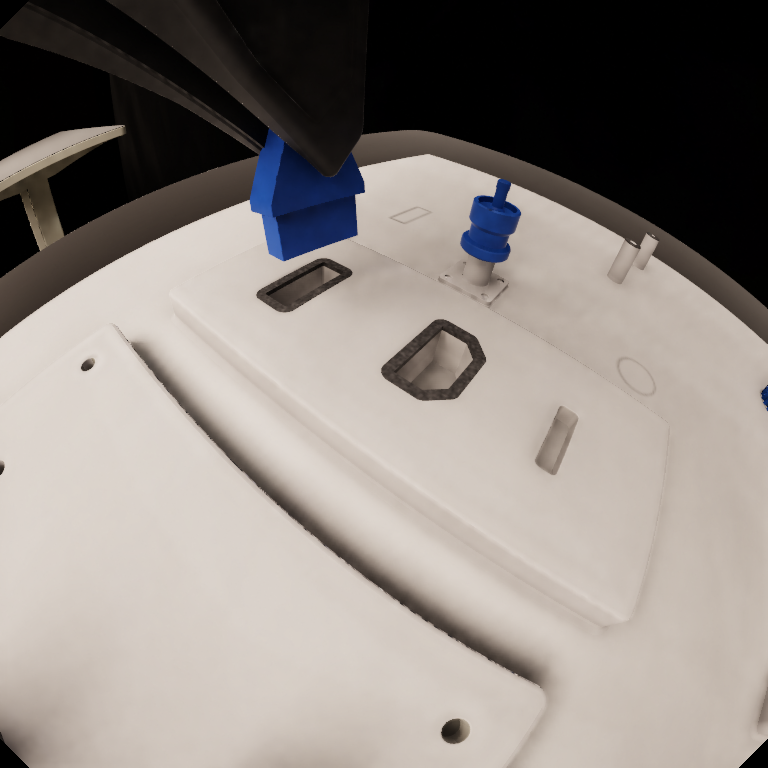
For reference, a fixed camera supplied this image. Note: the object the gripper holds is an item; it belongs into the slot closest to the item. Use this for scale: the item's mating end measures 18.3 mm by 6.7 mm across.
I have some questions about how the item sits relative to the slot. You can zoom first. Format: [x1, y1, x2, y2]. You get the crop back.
[240, 160, 470, 390]
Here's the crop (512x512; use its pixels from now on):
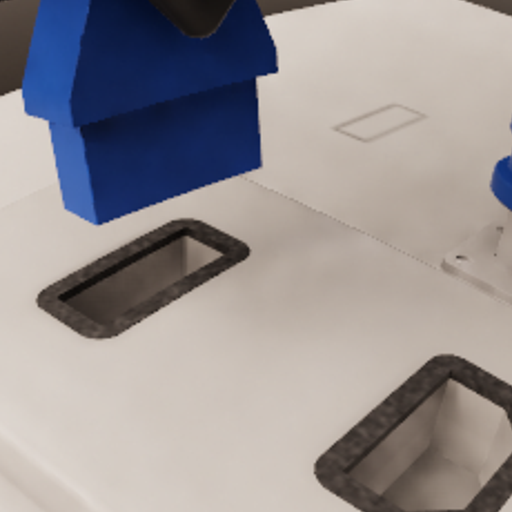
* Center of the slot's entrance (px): (146, 271)
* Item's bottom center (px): (165, 185)
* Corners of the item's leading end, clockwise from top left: (63, 209), (222, 153), (263, 167), (97, 226)
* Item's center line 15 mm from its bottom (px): (146, 31)
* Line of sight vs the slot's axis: 56.2°
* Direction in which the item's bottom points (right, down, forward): [0.03, 0.73, 0.68]
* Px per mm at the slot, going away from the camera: 5.2
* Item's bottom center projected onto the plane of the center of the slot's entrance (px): (165, 292)

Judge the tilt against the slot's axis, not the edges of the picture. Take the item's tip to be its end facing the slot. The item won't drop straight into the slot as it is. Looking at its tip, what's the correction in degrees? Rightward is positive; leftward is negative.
-7.0°

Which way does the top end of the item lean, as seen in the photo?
Left

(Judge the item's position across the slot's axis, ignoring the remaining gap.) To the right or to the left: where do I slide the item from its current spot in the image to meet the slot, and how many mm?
To the left, 1.9 mm

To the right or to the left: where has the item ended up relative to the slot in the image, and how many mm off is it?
To the right, 1.9 mm

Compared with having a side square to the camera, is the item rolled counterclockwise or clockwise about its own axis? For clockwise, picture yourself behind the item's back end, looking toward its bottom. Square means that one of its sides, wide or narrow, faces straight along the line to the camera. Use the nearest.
Counterclockwise

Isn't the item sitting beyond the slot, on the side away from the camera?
No

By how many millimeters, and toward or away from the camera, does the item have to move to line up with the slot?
3.9 mm away from the camera.

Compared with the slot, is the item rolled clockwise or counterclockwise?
Clockwise

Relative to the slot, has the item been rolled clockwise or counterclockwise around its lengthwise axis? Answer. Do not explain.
Clockwise

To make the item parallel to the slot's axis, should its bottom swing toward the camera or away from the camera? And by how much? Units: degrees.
Away, 7.7°
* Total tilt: 10.4°
